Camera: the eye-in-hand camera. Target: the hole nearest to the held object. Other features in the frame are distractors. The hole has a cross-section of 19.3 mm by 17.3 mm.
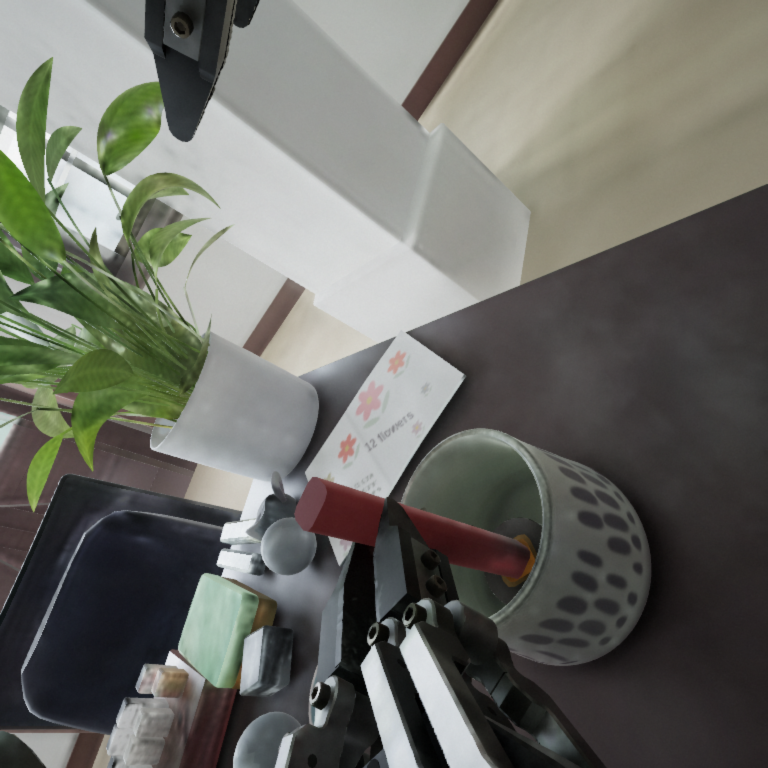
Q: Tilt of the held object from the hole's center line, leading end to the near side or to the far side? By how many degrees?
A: far side, 3°

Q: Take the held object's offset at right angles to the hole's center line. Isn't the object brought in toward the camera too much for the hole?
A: Yes
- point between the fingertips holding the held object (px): (379, 514)
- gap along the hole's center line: 9.9 mm

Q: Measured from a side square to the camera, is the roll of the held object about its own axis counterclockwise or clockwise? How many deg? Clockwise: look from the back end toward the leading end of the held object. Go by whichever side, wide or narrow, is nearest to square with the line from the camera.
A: clockwise, 19°
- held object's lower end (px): (514, 558)
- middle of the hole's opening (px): (516, 560)

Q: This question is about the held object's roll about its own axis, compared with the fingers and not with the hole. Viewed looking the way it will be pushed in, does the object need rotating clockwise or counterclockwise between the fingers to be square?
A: clockwise

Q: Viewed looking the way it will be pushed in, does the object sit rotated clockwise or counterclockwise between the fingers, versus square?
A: counterclockwise
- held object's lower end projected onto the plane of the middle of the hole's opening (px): (526, 562)

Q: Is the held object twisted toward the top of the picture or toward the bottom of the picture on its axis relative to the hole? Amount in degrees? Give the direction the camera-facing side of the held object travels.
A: up, 31°

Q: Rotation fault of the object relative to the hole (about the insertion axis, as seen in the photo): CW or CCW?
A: CCW
